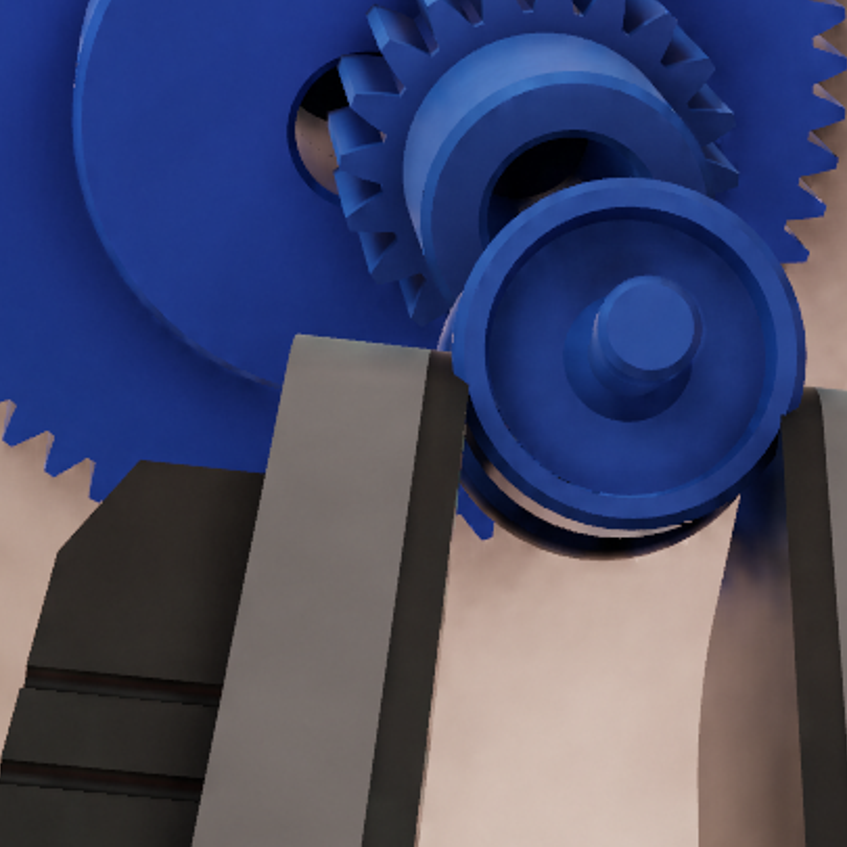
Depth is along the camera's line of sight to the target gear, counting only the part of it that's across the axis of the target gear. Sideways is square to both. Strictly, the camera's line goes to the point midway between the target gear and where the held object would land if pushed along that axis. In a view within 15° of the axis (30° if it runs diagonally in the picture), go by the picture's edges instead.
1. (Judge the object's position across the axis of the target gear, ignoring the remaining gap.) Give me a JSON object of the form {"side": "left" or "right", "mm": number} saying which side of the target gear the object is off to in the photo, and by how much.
{"side": "left", "mm": 2.6}
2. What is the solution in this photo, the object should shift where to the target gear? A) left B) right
B
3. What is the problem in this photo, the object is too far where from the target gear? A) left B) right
A
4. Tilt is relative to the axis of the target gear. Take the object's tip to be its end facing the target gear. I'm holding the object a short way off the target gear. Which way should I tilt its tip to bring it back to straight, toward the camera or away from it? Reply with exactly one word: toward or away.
toward
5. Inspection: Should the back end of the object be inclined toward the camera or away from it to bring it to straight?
The back end should be inclined 25° away from the camera.
